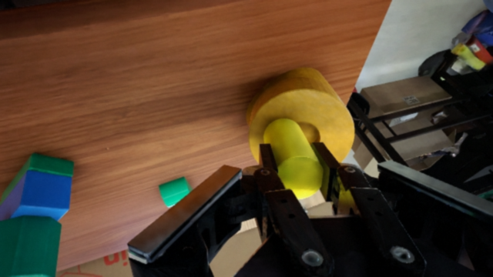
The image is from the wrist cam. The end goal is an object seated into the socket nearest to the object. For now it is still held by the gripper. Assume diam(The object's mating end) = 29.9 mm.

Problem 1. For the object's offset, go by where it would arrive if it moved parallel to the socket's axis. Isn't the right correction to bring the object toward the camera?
No
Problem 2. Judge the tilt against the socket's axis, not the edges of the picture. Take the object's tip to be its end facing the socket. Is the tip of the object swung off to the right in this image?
No.
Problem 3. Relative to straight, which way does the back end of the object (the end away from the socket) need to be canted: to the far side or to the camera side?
Far side
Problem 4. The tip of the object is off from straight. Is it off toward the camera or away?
away
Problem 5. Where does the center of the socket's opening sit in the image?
[300, 139]
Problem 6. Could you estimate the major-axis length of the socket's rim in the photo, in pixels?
40
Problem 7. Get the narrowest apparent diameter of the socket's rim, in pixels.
34
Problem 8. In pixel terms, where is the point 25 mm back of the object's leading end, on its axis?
[287, 151]
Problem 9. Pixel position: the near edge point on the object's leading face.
[279, 118]
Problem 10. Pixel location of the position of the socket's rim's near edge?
[297, 122]
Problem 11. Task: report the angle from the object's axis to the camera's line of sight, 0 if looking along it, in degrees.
27
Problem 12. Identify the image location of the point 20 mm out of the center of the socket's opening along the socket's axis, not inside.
[303, 152]
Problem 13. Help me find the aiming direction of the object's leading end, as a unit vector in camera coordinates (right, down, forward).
[-0.02, -0.43, 0.90]
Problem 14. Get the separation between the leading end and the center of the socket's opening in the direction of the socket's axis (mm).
3
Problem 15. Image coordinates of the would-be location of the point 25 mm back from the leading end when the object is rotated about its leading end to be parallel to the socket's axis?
[284, 153]
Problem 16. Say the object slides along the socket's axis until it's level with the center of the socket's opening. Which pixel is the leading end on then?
[282, 134]
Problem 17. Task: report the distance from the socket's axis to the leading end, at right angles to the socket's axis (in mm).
15
